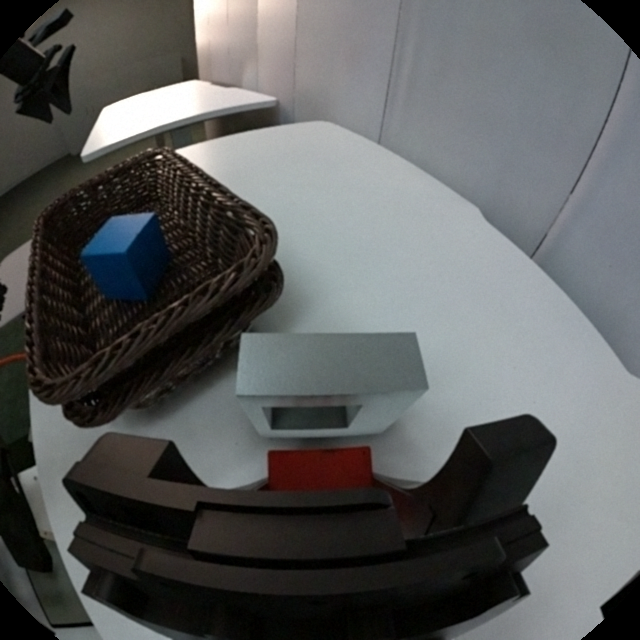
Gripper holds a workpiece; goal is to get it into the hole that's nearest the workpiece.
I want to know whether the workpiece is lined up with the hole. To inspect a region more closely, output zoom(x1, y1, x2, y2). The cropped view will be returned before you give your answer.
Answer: zoom(180, 330, 410, 560)
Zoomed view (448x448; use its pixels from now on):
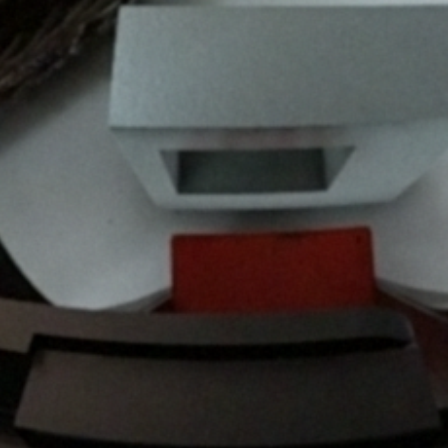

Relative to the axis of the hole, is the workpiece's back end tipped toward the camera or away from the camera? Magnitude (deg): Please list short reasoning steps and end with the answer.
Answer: If it were straight, the workpiece would be seen about 81° from end-on
It's seen about 89° from end-on
Its back end leans 89 - 81 = 8° away from the camera, so its leading end points toward the camera
So: 8° away

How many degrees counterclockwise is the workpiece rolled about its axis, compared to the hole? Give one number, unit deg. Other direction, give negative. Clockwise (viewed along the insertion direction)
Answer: 4
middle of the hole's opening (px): x=255, y=175
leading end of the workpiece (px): x=270, y=234
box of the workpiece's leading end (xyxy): [169, 224, 372, 237]
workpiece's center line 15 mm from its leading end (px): x=273, y=284
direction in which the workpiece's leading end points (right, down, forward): [-0.04, -0.89, 0.46]
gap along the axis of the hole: 18.0 mm
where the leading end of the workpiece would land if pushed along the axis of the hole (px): x=268, y=175
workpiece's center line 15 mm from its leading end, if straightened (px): x=273, y=284
